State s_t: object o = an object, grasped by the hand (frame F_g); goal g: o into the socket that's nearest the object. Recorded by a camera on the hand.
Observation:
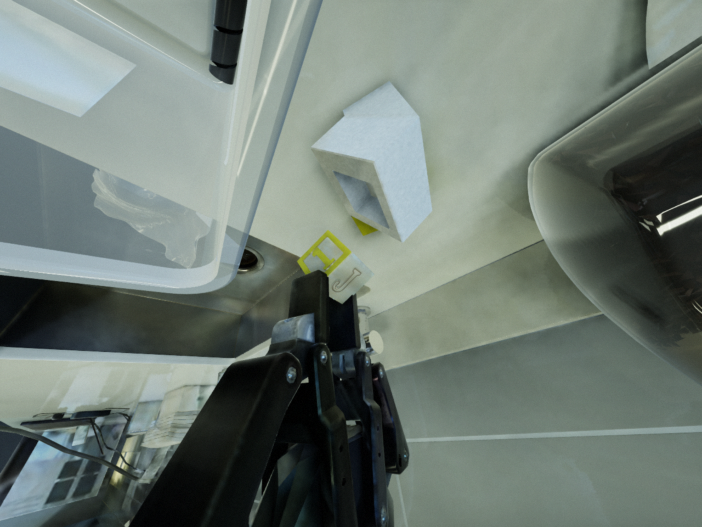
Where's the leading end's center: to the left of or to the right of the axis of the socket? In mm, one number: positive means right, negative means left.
18.0
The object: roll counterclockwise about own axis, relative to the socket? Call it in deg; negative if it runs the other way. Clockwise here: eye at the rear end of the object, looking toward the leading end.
3
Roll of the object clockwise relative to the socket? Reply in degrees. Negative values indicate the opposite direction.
-3
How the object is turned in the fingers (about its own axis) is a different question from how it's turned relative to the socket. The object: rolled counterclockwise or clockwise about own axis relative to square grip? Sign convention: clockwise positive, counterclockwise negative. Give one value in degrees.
-3
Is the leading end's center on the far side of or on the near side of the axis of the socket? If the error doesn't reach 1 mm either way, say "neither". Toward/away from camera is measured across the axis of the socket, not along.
far side
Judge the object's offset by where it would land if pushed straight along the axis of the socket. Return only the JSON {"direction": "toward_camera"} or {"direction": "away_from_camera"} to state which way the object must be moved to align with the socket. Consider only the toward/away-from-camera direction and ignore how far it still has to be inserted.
{"direction": "toward_camera"}
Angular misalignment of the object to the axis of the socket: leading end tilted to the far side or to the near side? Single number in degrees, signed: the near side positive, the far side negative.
9
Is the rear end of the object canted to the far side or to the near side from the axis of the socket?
far side
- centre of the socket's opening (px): (361, 200)
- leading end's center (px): (351, 252)
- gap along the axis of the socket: 25.5 mm
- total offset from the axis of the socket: 20.5 mm
